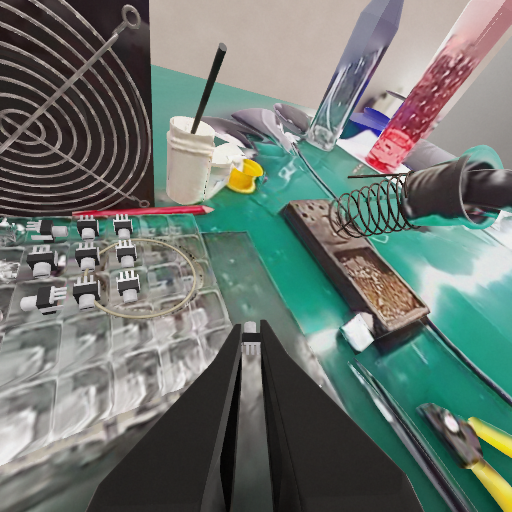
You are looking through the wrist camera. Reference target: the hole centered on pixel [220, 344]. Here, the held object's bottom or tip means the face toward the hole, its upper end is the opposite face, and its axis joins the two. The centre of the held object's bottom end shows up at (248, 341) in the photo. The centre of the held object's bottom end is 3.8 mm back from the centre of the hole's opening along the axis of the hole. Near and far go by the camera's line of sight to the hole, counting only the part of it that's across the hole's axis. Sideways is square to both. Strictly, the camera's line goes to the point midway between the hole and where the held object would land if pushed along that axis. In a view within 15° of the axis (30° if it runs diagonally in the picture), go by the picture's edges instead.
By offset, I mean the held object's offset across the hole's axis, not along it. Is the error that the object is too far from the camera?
Yes

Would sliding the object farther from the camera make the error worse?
Yes

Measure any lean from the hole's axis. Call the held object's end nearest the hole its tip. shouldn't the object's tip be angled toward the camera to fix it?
yes

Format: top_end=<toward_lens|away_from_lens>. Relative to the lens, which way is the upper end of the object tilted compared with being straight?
top_end=toward_lens

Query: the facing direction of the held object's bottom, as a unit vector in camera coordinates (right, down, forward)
[-0.25, 0.52, 0.82]

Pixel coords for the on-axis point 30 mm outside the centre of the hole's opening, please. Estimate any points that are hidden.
(232, 318)

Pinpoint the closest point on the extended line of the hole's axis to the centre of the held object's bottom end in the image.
(221, 341)

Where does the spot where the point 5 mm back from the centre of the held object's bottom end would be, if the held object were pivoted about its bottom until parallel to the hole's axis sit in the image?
(251, 337)

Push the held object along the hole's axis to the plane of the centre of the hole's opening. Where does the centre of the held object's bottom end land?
(246, 343)
